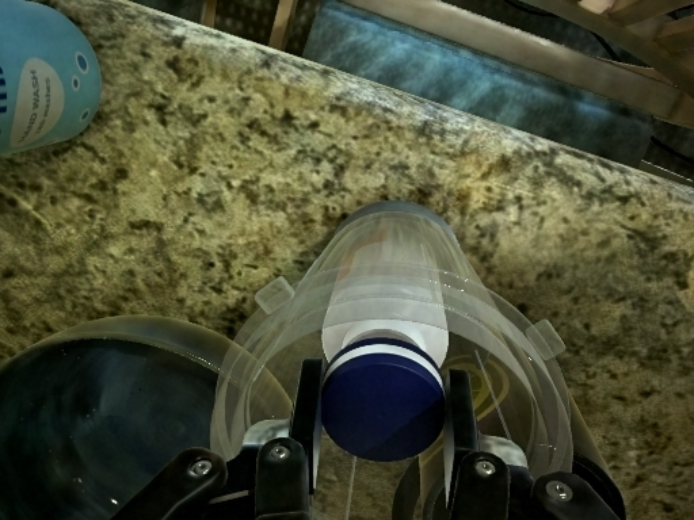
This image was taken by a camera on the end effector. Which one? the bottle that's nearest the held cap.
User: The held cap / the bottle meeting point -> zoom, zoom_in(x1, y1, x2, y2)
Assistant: zoom_in(290, 290, 470, 470)
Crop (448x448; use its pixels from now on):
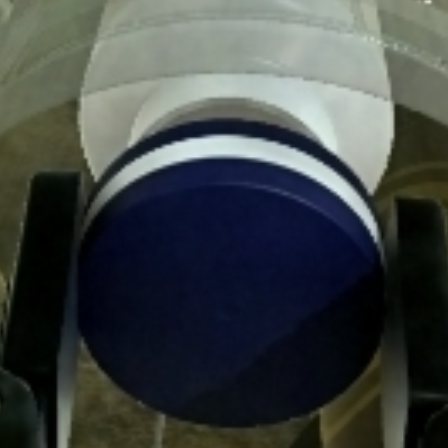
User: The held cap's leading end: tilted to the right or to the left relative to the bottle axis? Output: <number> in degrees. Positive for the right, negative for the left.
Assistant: -1
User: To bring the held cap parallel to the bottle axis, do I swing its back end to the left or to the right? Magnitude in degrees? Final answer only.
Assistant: left, 1 degree
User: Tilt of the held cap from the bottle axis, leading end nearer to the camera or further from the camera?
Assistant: nearer
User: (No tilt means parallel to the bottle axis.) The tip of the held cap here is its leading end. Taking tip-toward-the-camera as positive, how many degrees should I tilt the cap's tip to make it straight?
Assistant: -5 degrees
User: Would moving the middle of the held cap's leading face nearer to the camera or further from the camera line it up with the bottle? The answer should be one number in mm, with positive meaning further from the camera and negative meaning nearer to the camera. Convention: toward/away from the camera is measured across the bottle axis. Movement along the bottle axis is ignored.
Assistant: 2.2
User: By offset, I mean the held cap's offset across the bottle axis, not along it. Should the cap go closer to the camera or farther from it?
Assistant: Farther
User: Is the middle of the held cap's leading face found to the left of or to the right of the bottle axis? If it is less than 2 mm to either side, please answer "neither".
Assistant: neither
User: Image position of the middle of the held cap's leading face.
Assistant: (230, 244)
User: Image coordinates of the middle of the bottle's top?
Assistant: (230, 194)
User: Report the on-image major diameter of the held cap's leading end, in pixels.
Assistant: 303 px
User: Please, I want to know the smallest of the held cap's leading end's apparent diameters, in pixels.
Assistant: 243 px
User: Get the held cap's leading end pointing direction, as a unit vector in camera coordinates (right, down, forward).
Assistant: [0.09, -0.42, 0.90]
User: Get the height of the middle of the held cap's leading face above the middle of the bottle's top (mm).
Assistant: 16.1 mm
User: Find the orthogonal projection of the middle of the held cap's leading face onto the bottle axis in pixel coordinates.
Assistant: (226, 258)
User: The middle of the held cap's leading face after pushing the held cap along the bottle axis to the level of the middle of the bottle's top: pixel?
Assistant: (234, 181)
